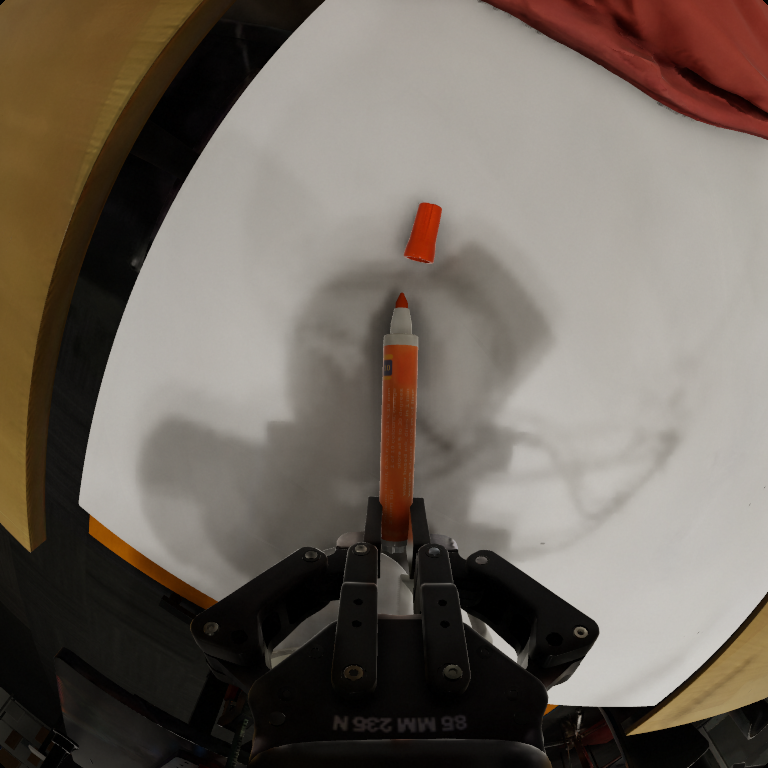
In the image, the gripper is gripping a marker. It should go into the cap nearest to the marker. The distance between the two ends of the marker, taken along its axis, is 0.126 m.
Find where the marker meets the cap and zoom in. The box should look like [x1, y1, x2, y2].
[340, 210, 470, 340]
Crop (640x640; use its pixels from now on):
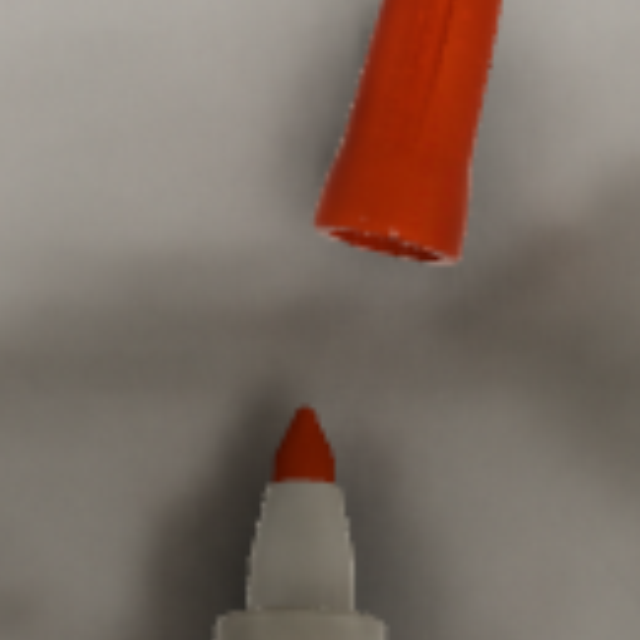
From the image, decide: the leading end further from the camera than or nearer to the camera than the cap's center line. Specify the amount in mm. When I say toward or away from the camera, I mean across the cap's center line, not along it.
Can't tell exactly from this view: probably between 11.0 mm nearer and 5.0 mm further. A closer look or another angle would help.
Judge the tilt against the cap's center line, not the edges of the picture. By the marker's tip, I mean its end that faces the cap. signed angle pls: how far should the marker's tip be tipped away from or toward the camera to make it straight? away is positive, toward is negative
-15°
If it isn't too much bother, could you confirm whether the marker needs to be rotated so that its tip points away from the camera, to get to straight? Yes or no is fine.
No
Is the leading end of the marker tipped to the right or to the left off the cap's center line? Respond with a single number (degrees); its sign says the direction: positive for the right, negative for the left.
-12
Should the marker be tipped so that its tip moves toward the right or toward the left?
Its tip should move toward the right.
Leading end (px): (305, 404)
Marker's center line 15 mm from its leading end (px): (302, 553)
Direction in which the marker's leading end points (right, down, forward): [0.03, -1.00, 0.04]
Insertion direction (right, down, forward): [0.23, -0.95, -0.22]
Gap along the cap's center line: 17.0 mm
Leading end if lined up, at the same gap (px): (345, 413)
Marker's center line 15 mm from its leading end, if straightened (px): (270, 552)
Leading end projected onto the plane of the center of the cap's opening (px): (344, 239)
